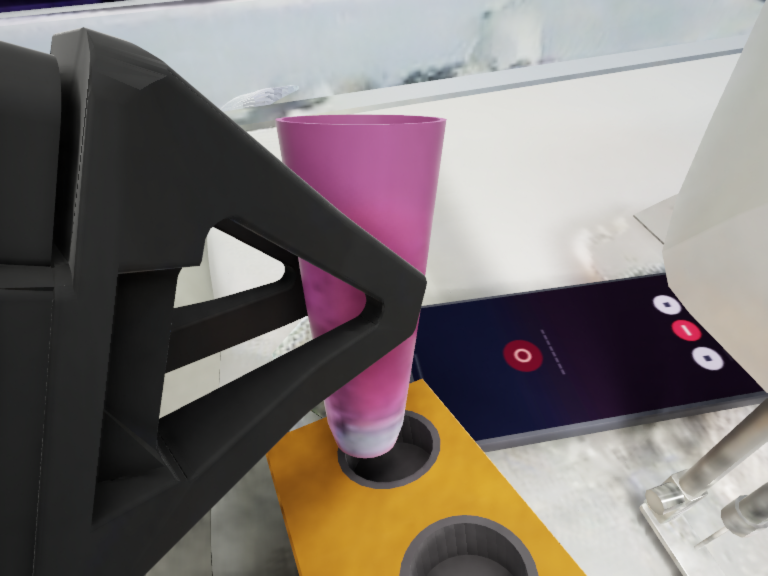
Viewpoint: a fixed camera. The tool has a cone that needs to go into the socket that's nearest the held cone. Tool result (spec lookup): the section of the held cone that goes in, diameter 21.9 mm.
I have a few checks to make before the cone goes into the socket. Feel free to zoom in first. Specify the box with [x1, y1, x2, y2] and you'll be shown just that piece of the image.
[220, 170, 610, 560]
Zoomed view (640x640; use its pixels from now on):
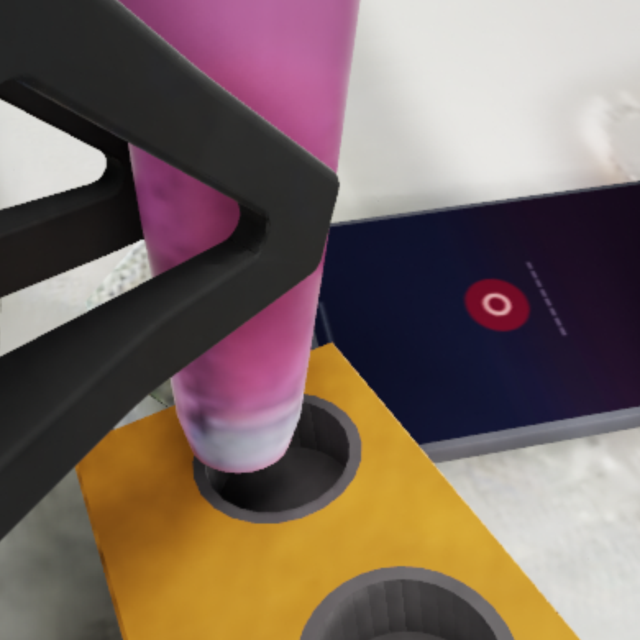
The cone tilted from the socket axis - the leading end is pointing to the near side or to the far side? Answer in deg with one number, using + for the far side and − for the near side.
-4
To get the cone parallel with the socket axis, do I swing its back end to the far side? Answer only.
no
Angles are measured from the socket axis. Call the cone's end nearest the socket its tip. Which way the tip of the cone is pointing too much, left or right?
It points too much to the left.
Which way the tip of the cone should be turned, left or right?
It should be turned to the right.
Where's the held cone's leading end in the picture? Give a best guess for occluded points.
x=239, y=438
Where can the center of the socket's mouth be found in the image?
x=276, y=452
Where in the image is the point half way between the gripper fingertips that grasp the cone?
x=254, y=196
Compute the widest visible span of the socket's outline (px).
147
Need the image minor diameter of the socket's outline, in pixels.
110
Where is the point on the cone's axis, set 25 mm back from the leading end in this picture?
x=238, y=311
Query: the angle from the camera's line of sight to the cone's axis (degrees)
51
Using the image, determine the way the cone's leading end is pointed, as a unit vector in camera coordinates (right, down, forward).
[0.00, 0.92, 0.38]
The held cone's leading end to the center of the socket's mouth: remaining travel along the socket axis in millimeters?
4.5 mm
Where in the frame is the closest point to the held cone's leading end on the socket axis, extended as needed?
x=272, y=433
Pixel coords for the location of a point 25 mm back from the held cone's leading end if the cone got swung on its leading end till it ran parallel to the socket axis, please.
x=213, y=322
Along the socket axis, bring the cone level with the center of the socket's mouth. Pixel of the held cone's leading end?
x=243, y=457
